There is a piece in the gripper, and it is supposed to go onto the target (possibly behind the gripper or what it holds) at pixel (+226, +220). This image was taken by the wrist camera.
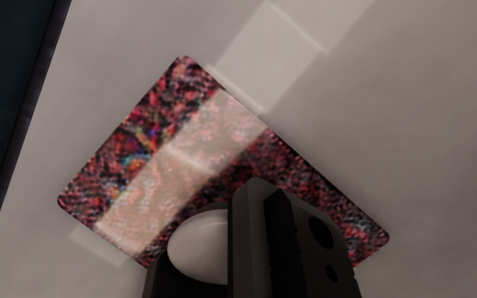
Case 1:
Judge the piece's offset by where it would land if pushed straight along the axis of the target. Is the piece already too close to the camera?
Yes

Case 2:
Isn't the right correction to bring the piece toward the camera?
No

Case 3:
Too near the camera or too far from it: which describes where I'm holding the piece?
Too near the camera.

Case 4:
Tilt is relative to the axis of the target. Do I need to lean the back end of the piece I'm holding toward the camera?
Yes.

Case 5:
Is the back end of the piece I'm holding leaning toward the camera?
No.

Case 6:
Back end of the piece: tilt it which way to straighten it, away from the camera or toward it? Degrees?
Toward the camera, 22°
